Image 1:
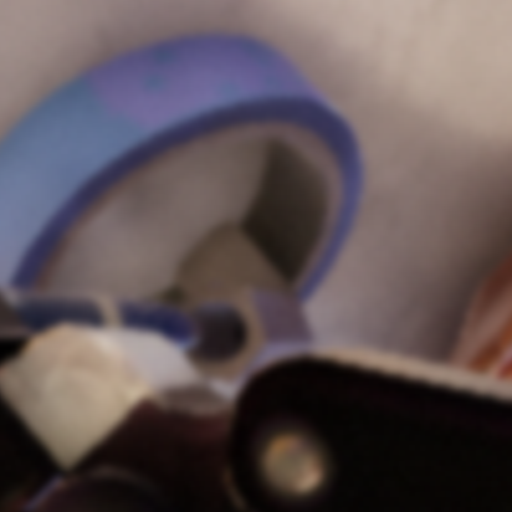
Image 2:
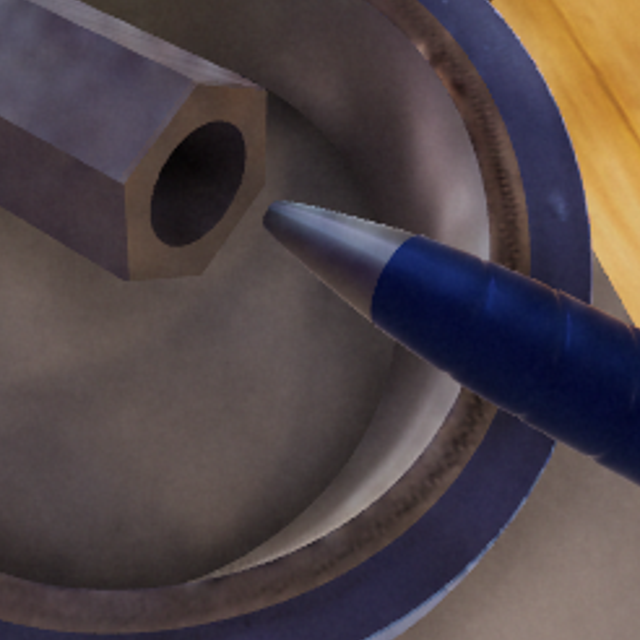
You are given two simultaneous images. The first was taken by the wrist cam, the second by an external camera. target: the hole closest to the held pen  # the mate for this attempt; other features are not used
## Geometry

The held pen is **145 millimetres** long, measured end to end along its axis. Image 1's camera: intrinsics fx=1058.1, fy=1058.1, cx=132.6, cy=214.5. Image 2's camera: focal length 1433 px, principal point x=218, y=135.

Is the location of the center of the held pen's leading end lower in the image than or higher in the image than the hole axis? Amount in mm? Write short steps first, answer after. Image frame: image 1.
Leading end at x=195, y=331, hole at x=215, y=331
Gap along the axis ≈ 7.4 mm
Pushed straight in, it lands at x=207, y=331
Its miss has a component of 0.2 px toward the top of the picture
Scale that way ≈ 4.88 px/mm
Offset = 0.2 / 4.88 = 0.0 mm
Answer: 0.0 mm
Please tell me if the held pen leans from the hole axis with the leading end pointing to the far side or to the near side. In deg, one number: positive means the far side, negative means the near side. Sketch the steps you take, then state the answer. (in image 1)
If it were straight, the held pen would be seen about 20° from end-on
It's seen about 20° from end-on
Its back end leans 20 - 20 = 0°
Answer: 0
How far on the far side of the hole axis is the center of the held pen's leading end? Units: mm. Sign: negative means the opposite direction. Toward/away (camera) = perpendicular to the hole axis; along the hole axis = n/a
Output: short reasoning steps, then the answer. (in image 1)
Image 1: leading end at x=195, y=331, hole at x=215, y=331
Image 2: leading end at x=272, y=214, hole at x=199, y=184
Let g be the gap along the axis, d the offset away from image 1's camera, and s the offset downward in image 1
s ≈ 0.0 mm
In image 1 it looks 4.0 mm out along the axis: 0.32 g + 0.95 d = 4.0
In image 2 it looks 7.1 mm out along the axis: 0.84 g + 0.49 d - 0.23 s = 7.1
Solving: g = 7.5 mm, d = 1.7 mm
Answer: 1.7
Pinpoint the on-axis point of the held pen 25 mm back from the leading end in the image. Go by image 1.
x=148, y=330
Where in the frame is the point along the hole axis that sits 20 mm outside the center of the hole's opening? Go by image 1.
x=182, y=331
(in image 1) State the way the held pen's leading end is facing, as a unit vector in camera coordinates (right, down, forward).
[0.39, 0.11, 0.91]
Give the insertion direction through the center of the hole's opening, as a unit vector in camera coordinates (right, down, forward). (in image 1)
[0.39, 0.11, 0.92]
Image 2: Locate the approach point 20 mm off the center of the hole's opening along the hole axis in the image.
x=376, y=278
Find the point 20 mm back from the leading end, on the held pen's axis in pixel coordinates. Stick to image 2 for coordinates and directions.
x=460, y=313
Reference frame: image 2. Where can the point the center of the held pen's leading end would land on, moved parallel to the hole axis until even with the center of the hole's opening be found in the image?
x=210, y=182
